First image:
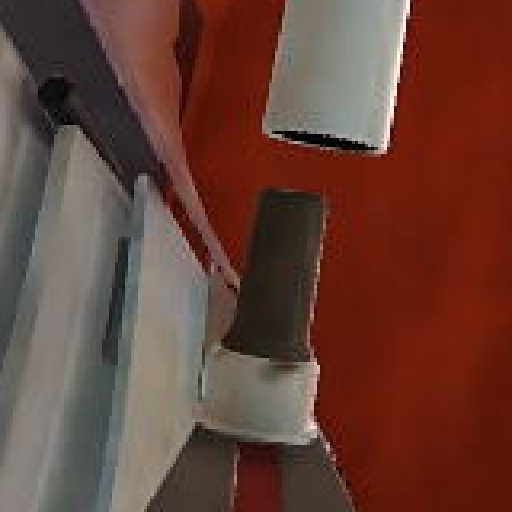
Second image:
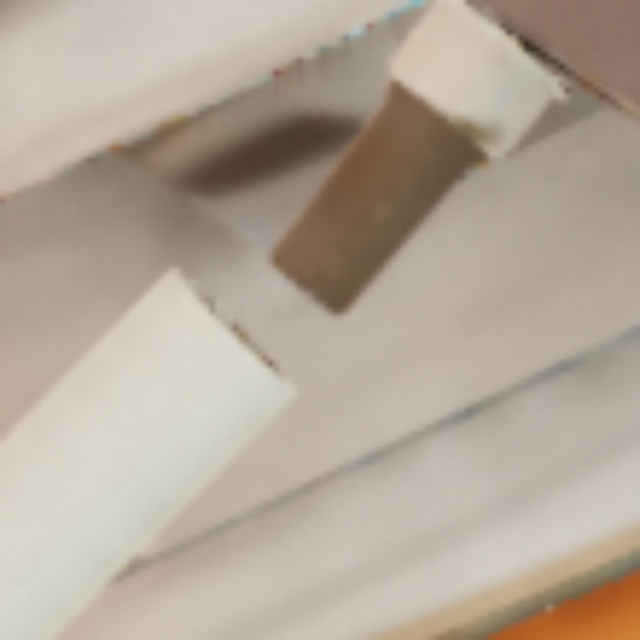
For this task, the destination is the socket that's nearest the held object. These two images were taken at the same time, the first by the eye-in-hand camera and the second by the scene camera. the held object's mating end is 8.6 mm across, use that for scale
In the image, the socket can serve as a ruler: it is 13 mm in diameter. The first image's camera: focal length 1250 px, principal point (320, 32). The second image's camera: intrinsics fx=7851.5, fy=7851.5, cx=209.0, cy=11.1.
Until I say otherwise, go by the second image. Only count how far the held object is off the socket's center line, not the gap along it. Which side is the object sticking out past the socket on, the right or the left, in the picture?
right

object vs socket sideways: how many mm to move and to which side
1.7 mm, left

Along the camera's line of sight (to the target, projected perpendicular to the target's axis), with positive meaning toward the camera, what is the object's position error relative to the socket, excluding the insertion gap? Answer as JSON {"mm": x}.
{"mm": -1.8}

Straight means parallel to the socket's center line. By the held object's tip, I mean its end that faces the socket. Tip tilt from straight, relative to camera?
5.6° toward the camera.

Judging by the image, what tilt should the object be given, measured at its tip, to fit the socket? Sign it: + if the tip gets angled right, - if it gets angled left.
-5.9°
